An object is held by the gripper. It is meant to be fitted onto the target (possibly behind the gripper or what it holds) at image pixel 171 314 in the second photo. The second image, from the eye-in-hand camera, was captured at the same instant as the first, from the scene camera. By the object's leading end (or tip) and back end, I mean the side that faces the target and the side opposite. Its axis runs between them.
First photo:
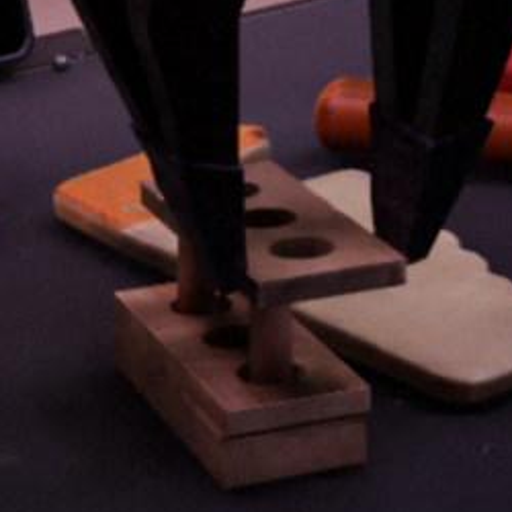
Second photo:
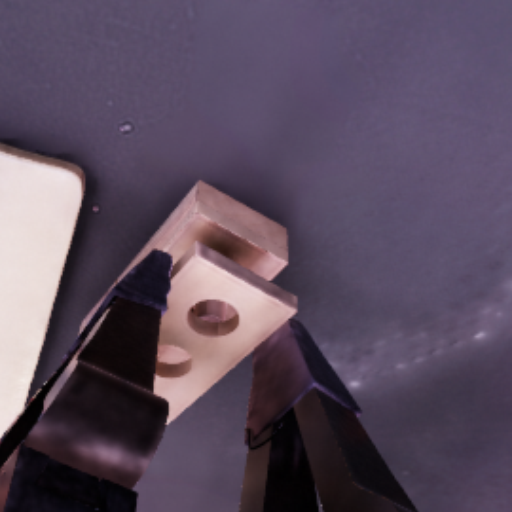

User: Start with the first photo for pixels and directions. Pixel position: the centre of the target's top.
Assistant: [234, 336]
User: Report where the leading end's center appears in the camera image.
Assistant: [265, 242]
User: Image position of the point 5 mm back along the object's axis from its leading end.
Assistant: [264, 217]
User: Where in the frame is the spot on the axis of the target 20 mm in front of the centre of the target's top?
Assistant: [231, 241]
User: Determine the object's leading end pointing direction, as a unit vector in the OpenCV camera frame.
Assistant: [0.06, 0.92, 0.39]
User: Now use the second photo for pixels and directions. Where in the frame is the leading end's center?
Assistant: [167, 347]
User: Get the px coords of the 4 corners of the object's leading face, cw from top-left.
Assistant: [196, 239], [297, 296], [144, 432], [58, 391]
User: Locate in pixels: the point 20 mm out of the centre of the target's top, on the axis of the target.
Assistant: [165, 366]
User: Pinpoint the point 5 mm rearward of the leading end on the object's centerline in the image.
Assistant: [165, 362]
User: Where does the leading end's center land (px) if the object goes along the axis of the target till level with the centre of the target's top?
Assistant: [174, 291]
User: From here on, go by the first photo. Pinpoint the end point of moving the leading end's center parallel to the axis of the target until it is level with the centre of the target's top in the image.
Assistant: [268, 346]
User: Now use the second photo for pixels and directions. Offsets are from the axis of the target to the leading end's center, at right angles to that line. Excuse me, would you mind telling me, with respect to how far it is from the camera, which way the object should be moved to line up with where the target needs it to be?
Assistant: Farther from the camera
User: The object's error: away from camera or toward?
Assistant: Toward the camera.
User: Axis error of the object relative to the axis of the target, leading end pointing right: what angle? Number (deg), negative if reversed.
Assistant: 0.3
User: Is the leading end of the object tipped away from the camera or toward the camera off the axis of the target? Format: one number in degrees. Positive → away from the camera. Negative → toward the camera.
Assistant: -0.9
